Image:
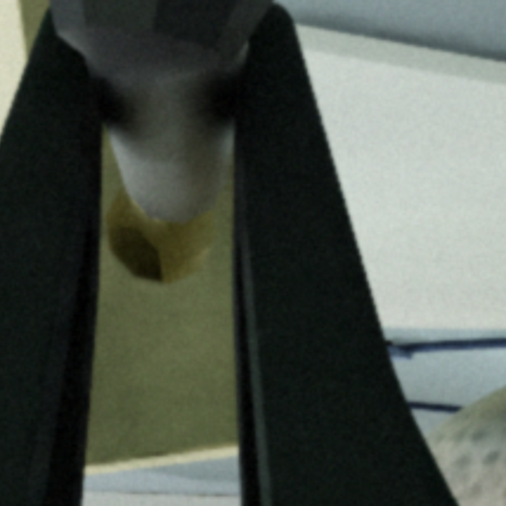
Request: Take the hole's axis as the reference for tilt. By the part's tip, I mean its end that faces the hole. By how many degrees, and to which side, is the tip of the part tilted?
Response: 13° to the right

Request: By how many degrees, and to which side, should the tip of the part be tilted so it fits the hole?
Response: 13° to the left

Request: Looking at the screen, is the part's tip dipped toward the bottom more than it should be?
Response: No

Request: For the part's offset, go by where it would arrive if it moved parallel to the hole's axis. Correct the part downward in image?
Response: Yes

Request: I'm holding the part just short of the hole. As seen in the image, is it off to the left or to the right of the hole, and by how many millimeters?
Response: To the left, 2 mm

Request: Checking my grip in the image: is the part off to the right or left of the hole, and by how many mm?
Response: Left, 2 mm

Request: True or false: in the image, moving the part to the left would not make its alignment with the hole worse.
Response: False
